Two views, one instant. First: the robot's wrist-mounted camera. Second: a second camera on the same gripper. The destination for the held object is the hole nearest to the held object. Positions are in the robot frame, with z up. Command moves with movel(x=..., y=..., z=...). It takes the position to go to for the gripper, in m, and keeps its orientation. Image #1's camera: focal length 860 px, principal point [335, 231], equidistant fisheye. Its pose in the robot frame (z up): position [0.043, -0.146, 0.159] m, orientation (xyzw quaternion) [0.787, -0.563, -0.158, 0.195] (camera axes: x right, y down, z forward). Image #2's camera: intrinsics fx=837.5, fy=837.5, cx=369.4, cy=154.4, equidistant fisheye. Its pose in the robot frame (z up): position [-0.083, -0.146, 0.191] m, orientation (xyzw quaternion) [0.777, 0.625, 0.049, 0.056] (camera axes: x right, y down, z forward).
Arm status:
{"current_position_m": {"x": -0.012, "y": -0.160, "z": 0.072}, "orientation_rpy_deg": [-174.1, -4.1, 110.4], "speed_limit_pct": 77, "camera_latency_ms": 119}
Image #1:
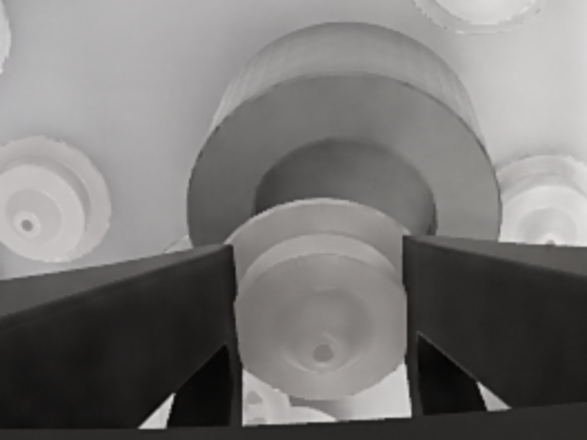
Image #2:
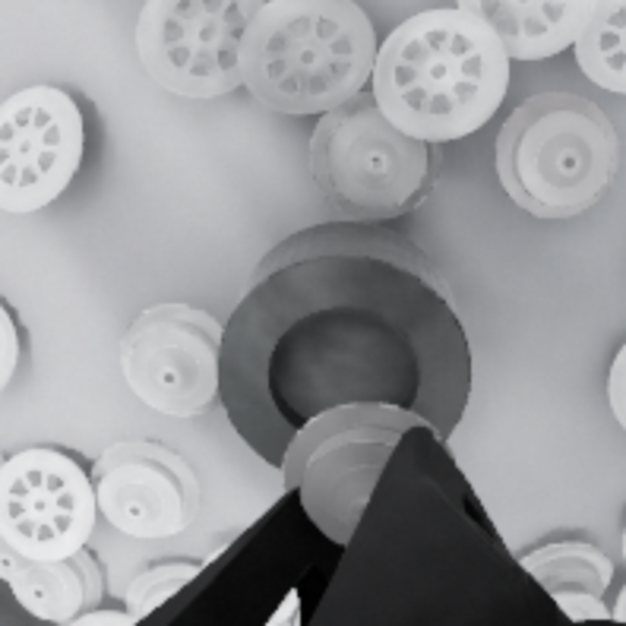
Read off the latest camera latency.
119 ms
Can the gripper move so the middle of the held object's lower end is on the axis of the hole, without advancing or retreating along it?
movel(x=-0.017, y=-0.164, z=0.072)
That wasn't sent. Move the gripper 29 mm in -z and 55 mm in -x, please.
movel(x=-0.067, y=-0.160, z=0.043)
